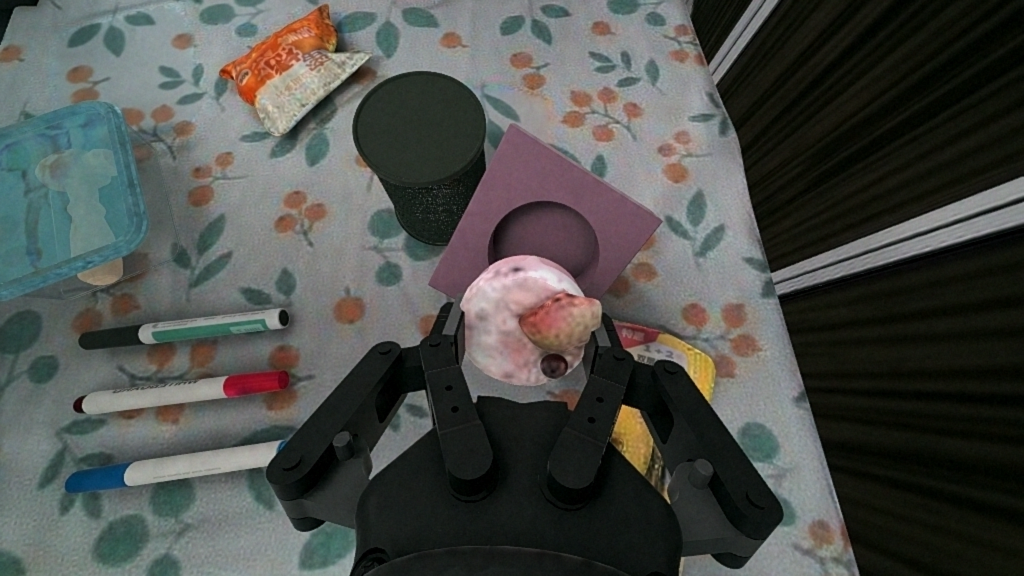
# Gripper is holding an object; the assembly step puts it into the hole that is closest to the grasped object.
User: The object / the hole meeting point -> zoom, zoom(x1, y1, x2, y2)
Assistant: zoom(360, 130, 630, 400)
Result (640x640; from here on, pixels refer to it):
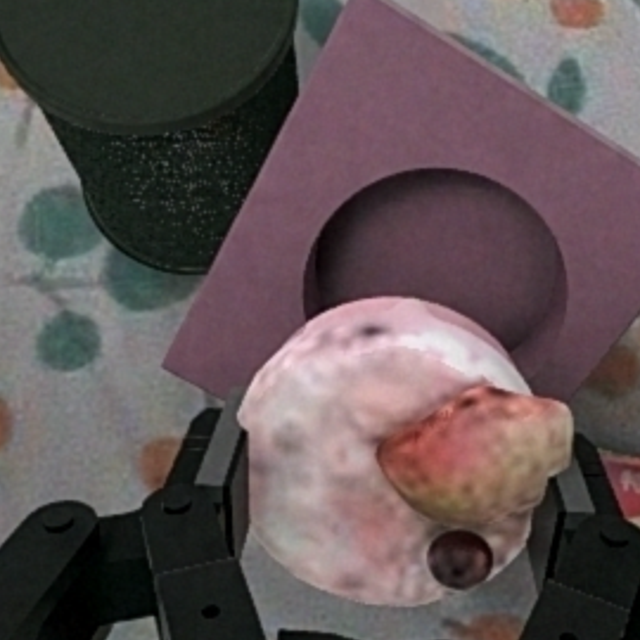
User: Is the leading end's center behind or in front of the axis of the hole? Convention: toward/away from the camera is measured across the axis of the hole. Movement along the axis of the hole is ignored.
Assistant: Behind
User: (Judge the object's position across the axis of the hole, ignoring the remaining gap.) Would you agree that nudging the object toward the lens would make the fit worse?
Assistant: No
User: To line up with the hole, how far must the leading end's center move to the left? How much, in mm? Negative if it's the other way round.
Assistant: -7.4
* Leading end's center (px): (393, 418)
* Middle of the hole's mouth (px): (433, 300)
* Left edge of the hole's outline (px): (302, 291)
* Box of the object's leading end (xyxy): [264, 294, 528, 524]
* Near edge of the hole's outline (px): (444, 167)
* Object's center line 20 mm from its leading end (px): (388, 466)
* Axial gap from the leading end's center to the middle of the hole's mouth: 34.8 mm
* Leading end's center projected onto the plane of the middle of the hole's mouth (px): (400, 356)
